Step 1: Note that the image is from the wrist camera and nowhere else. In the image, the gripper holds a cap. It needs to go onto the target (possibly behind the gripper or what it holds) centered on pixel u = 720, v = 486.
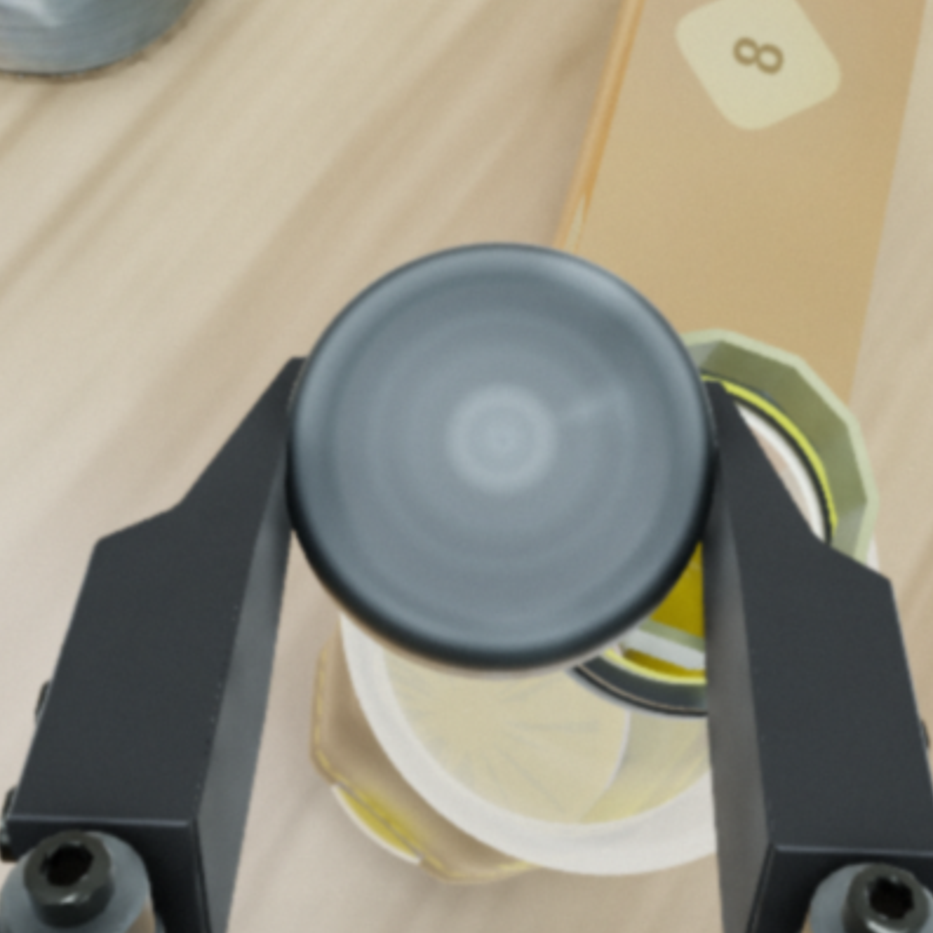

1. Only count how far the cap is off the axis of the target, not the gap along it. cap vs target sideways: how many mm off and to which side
24 mm, left
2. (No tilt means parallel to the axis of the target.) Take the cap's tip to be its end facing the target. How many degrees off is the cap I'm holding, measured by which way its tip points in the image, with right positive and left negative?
8°
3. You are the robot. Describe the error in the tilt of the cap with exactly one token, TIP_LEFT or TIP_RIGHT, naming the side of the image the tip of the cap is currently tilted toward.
TIP_RIGHT
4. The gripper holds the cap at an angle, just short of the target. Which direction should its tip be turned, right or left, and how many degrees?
Left, 8 degrees
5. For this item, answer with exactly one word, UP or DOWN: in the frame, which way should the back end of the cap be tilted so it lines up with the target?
UP
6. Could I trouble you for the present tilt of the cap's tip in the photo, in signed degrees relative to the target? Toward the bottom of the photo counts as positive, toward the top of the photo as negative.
-3°
